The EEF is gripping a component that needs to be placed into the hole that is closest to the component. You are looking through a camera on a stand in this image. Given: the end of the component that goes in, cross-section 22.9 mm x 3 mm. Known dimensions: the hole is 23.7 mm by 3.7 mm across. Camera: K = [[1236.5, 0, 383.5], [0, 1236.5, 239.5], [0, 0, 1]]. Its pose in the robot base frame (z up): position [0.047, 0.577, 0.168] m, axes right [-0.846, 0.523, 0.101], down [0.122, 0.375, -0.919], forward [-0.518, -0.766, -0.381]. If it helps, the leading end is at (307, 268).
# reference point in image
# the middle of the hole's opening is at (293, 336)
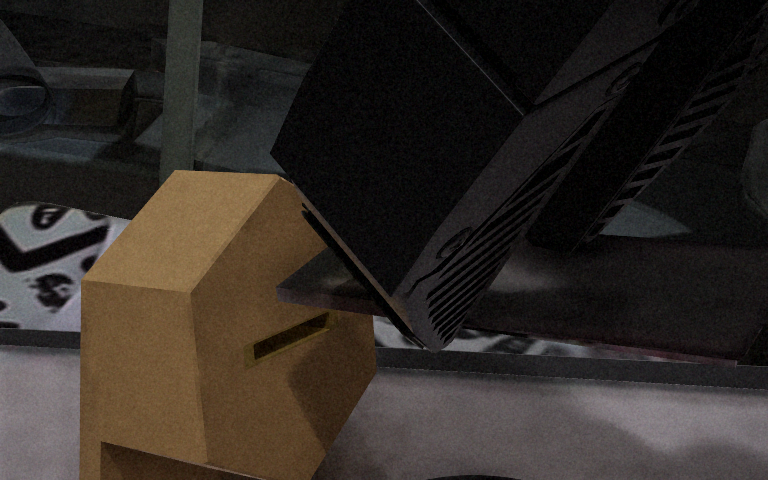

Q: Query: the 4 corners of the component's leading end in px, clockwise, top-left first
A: (269, 286), (339, 237), (342, 250), (272, 300)
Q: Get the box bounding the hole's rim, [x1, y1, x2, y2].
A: [253, 311, 330, 363]
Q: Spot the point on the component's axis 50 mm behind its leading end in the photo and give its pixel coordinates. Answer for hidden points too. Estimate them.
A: (552, 288)
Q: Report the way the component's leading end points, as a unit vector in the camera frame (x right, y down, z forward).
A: [-0.83, -0.05, 0.56]
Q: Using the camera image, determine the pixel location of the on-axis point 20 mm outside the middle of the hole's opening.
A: (378, 348)
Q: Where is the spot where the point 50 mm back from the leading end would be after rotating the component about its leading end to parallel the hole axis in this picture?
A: (552, 291)
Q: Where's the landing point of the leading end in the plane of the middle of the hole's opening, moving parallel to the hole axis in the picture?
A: (272, 264)
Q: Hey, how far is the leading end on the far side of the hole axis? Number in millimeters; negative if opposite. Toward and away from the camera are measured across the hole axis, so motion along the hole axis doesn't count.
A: -9.1
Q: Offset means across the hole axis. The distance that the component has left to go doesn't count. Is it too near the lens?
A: Yes
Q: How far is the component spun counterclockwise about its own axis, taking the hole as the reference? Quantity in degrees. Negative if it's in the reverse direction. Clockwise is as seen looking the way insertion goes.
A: +11
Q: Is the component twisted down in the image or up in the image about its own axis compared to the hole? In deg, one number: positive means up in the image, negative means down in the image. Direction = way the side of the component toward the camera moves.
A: -11
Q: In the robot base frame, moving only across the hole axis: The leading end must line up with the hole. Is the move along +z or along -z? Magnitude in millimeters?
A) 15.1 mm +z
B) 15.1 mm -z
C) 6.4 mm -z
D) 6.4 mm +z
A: B
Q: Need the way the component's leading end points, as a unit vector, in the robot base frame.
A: [0.41, -0.88, -0.25]
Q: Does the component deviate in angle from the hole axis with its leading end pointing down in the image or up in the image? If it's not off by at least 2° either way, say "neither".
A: neither
